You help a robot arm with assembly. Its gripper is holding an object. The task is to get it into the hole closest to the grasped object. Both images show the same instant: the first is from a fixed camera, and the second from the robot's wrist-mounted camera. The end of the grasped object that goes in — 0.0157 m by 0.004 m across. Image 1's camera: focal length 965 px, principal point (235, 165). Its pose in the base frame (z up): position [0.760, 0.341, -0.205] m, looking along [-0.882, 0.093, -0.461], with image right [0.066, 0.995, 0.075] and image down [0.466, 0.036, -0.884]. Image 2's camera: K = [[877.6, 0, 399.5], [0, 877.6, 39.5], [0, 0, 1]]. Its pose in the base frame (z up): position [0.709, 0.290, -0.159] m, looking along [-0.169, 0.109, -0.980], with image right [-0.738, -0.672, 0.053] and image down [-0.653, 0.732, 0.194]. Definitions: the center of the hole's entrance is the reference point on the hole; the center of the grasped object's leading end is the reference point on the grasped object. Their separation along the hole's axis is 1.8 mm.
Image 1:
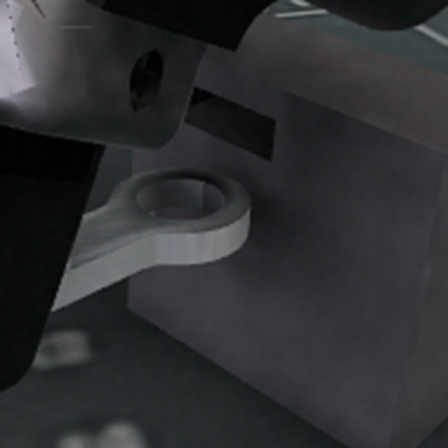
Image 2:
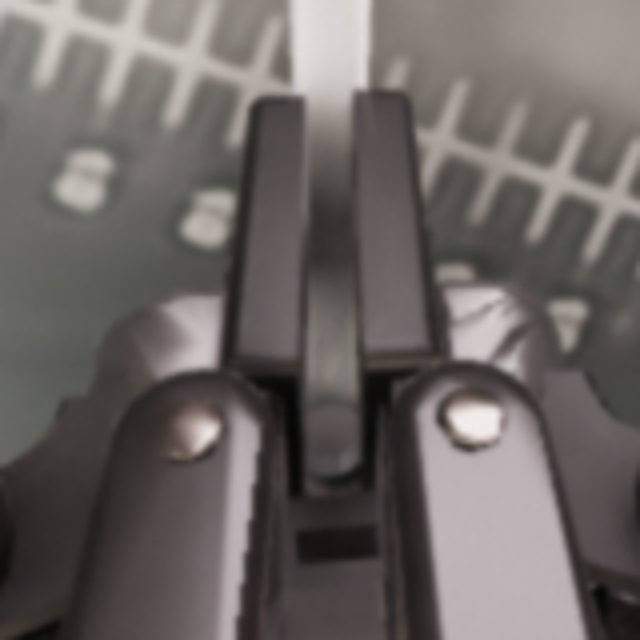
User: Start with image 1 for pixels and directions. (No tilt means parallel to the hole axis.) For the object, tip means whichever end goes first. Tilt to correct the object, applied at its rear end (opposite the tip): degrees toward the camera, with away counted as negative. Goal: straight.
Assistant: 3°

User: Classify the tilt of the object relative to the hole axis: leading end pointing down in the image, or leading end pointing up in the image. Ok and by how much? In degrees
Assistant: Down, 3°

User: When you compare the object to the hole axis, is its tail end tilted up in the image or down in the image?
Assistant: Up

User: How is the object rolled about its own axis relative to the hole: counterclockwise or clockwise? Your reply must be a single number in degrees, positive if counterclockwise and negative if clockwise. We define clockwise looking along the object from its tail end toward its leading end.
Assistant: 1

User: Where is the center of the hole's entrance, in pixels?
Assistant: (219, 117)

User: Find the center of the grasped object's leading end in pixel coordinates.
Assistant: (230, 193)

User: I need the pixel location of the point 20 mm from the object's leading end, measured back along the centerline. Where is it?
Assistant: (101, 247)

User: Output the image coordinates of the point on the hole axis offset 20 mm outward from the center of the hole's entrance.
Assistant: (96, 167)

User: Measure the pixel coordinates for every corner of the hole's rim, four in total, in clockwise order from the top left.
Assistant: (169, 75), (276, 120), (271, 162), (167, 115)

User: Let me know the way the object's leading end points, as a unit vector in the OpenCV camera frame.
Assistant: [0.70, -0.28, 0.66]

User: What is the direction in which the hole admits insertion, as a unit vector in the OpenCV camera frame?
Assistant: [0.65, -0.31, 0.69]

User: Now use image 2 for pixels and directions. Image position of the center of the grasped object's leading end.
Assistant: (329, 486)

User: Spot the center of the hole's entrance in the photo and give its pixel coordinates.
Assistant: (362, 541)

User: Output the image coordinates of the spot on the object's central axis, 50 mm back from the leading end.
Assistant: (329, 124)

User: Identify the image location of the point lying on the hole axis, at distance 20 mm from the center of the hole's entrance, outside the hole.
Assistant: (352, 397)

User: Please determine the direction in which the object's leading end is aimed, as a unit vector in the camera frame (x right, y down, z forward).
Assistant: [-0.02, 0.98, 0.20]

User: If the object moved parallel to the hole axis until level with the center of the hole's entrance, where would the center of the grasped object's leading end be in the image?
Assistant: (330, 498)

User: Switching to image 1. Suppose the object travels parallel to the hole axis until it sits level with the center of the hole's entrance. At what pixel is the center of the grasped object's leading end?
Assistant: (240, 188)

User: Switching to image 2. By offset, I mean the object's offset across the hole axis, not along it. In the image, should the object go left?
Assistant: No
